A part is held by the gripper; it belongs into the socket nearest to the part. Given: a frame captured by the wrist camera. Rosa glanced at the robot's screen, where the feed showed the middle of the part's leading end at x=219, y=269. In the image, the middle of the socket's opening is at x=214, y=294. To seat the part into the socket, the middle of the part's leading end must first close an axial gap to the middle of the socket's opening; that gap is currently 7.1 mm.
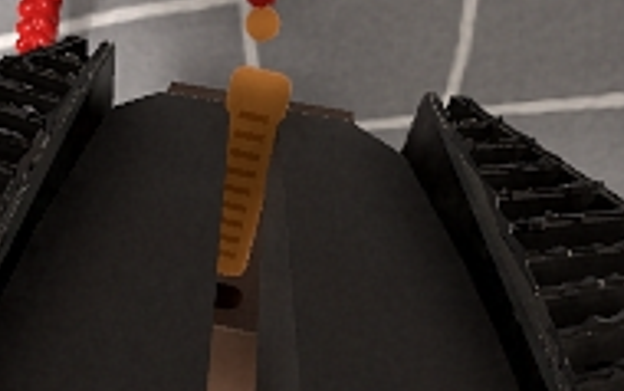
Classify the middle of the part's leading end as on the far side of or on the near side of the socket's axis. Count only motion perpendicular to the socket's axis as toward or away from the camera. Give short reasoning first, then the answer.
Leading end at x=219, y=269, socket at x=214, y=294
Gap along the axis ≈ 7.1 mm
Pushed straight in, it lands at x=213, y=305
Its miss has a component of 11.2 px to the near side
Scale that way ≈ 4.77 px/mm
Offset = 11.2 / 4.77 = 2.3 mm
=> near side
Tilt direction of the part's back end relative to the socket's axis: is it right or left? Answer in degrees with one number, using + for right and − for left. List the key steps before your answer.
Leading end at x=219, y=269
30 mm back along its center line: x=263, y=75
If it were straight, that would be at x=247, y=72
The difference has a component of 15.9 px right
At about 8.67 px/mm, that's 15.9 / 8.67 = 1.8 mm
Its back end leans asin(1.8 / 30) = 3° that way, so its leading end points left
=> 3
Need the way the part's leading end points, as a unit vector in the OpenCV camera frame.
[-0.17, 0.83, 0.53]
